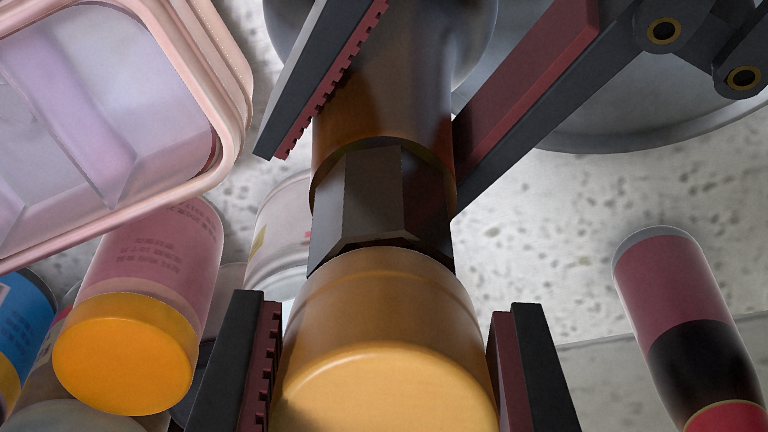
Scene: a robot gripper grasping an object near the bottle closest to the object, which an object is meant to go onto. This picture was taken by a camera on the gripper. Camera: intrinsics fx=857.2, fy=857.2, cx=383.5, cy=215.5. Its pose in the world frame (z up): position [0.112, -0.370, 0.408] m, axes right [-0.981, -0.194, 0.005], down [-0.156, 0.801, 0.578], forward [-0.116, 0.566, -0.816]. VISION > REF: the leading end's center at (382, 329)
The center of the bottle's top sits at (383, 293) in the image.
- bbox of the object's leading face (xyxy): [289, 244, 476, 407]
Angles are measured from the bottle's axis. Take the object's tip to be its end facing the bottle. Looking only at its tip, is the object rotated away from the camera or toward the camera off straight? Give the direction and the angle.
Away from the camera, 12°
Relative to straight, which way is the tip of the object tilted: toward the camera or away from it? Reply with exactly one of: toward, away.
away
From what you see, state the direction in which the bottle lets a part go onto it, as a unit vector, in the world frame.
[0.00, 0.00, -1.00]
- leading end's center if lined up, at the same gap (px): (384, 318)
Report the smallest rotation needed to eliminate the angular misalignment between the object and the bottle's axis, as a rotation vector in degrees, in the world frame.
[-11, -2, 0]
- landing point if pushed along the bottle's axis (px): (382, 303)
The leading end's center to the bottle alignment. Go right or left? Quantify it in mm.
right, 0.2 mm
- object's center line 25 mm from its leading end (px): (383, 417)
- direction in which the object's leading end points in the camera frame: [0.00, -0.40, 0.92]
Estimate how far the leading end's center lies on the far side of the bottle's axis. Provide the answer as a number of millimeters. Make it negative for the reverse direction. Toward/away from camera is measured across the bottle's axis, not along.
2.5
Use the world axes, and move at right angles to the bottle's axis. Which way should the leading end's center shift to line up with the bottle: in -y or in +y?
-y
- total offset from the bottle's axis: 2.5 mm
